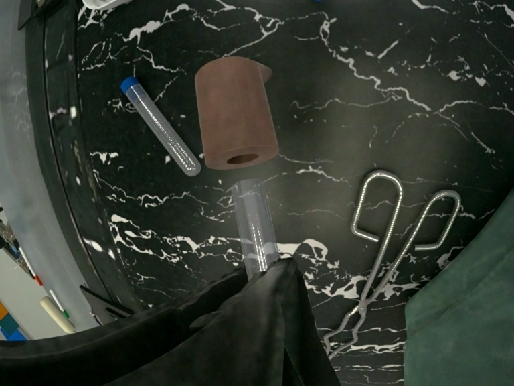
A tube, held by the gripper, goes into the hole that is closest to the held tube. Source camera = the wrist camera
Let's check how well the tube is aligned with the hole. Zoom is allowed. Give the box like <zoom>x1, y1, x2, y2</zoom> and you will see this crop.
<zoom>170, 110, 330, 270</zoom>
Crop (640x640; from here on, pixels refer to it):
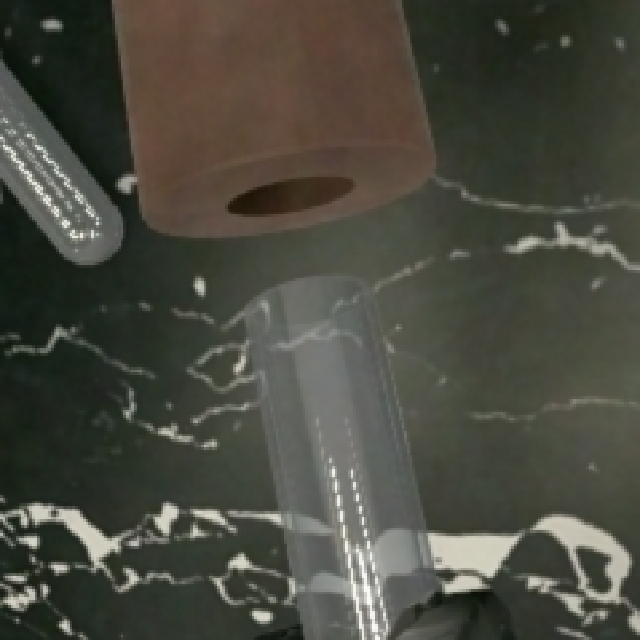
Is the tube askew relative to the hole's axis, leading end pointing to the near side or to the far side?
far side
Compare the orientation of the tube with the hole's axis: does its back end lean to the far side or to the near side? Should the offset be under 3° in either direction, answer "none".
near side
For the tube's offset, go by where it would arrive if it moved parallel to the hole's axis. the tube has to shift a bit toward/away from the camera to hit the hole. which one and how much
away, 4.5 mm
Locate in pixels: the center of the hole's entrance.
[290, 197]
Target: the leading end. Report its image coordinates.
[308, 303]
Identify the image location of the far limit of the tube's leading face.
[313, 325]
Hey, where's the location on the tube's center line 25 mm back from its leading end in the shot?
[363, 570]
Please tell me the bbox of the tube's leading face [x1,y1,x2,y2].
[244, 274, 373, 328]
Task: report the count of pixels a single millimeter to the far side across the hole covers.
2.5
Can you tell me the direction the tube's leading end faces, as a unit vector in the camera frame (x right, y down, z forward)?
[-0.20, -0.92, 0.33]
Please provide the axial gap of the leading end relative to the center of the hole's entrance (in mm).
11.4 mm
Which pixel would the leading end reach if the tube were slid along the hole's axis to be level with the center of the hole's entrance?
[286, 185]
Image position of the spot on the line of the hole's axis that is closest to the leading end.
[311, 309]
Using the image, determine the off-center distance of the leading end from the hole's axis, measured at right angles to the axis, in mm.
4.5 mm
